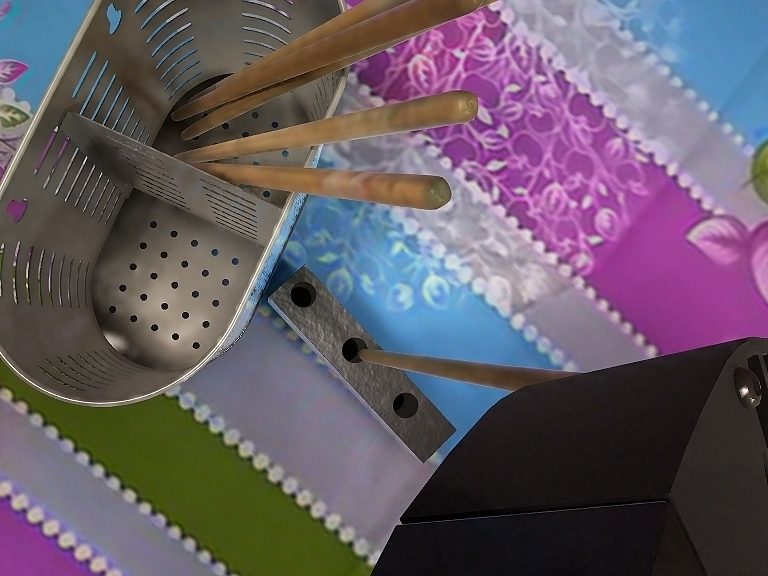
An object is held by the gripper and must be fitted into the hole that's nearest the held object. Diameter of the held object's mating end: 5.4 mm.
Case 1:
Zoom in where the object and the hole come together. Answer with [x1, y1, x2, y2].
[300, 310, 400, 410]
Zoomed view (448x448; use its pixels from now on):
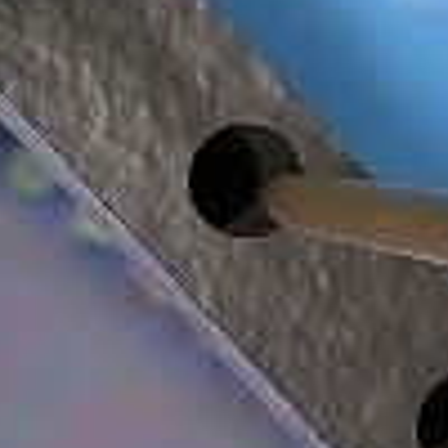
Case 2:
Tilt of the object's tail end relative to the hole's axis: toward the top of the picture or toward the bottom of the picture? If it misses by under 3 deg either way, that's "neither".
neither
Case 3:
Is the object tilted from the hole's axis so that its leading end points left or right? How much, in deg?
9 deg left
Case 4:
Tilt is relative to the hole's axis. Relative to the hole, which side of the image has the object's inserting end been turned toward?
Left
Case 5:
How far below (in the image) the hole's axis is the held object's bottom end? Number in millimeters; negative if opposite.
1.6
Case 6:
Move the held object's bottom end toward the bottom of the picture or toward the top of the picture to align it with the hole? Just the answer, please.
Up
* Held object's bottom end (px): (279, 198)
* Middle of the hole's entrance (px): (245, 180)
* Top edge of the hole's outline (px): (246, 122)
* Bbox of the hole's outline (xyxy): [188, 122, 303, 238]
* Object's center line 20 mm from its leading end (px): (346, 208)
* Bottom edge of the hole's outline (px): (245, 238)
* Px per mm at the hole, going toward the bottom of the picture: 11.0
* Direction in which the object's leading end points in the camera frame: [-0.31, 0.04, 0.95]
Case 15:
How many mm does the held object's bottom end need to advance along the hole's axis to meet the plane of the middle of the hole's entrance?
Unclear from nearly end-on: about 0 to 20 mm. A side view would settle it.
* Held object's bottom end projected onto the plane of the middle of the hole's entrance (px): (276, 198)
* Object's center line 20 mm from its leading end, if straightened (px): (309, 203)
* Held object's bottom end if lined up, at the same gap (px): (249, 181)
